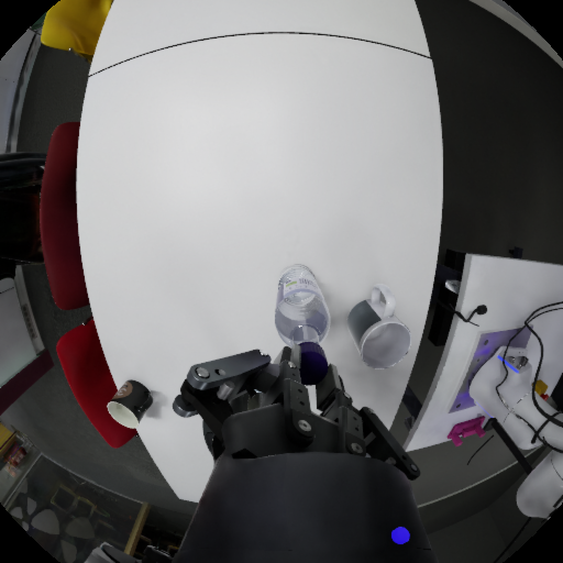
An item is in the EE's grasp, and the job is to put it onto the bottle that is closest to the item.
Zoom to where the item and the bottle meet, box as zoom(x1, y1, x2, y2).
zoom(250, 300, 360, 410)
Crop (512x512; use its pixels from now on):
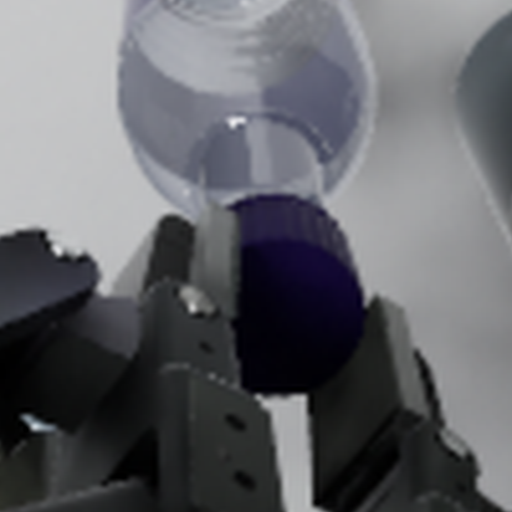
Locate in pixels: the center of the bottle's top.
(259, 177)
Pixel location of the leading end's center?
(270, 266)
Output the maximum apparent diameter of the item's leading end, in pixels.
163
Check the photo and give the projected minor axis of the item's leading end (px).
149
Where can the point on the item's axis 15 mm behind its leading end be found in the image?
(274, 298)
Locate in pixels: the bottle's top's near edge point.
(249, 111)
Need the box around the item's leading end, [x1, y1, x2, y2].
[189, 190, 351, 339]
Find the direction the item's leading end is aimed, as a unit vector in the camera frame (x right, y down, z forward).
[0.05, -0.07, 1.00]
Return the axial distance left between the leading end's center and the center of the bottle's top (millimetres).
33.9
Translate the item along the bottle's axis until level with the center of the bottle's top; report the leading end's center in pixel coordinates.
(257, 175)
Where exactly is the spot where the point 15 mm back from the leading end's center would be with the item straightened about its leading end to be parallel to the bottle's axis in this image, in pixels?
(277, 315)
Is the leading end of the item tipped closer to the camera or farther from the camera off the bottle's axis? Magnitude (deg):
13 degrees farther
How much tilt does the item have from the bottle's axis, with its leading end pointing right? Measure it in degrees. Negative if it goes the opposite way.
0
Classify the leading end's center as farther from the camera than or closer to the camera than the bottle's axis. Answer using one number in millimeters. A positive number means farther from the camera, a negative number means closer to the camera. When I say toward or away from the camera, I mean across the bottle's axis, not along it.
-0.5
